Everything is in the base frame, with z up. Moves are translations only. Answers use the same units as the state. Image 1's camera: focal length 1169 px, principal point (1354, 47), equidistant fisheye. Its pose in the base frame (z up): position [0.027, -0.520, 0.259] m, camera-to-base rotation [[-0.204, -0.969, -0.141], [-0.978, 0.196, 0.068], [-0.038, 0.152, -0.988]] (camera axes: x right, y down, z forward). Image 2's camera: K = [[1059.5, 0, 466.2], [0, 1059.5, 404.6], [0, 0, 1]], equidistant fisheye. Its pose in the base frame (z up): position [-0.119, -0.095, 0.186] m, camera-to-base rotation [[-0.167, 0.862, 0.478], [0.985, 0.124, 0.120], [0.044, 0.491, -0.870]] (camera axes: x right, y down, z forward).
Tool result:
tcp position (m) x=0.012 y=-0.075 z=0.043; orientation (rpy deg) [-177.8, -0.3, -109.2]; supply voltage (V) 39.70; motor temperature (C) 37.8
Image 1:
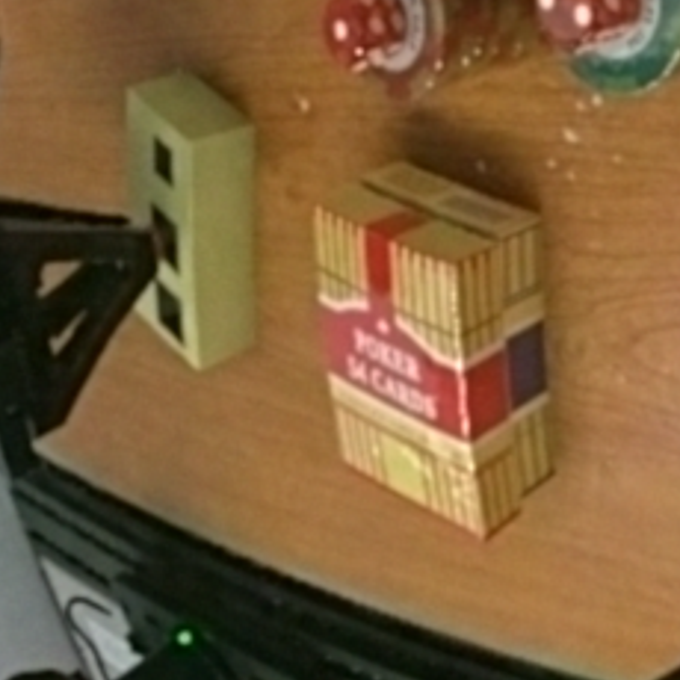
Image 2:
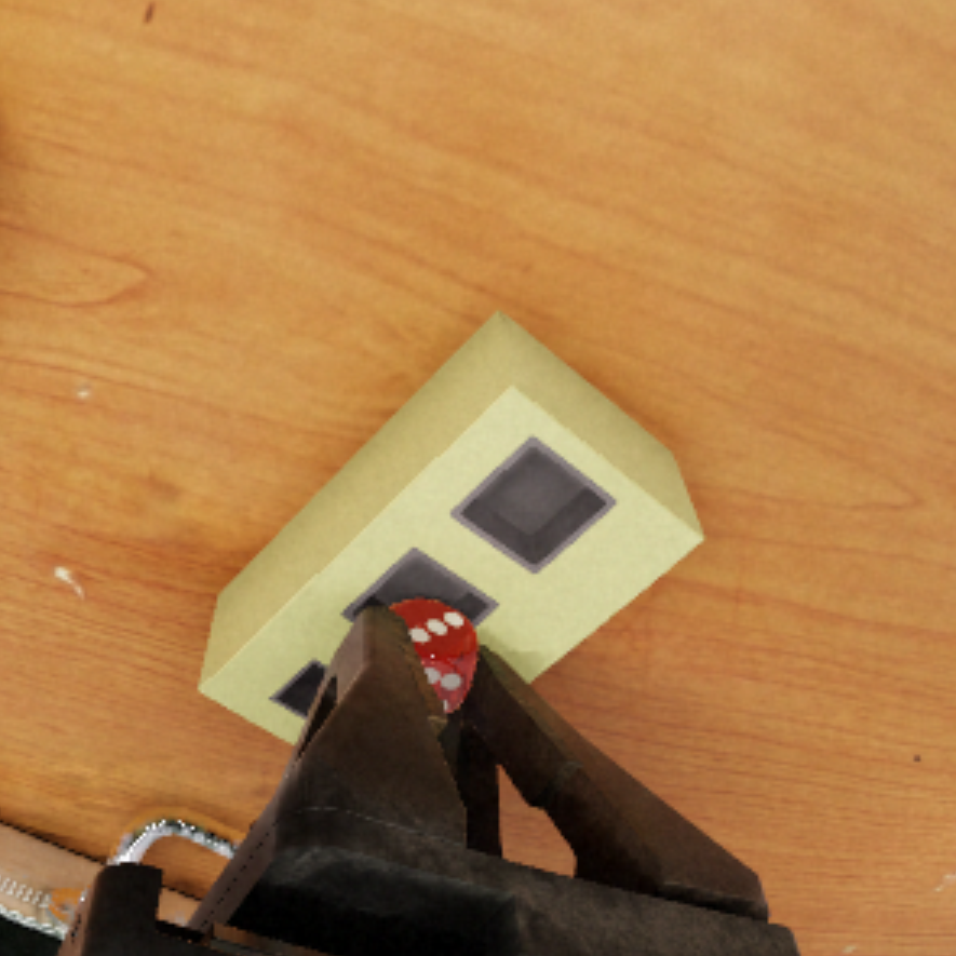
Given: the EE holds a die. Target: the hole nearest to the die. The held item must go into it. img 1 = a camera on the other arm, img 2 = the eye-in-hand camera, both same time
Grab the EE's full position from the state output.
x=0.012 y=-0.075 z=0.043
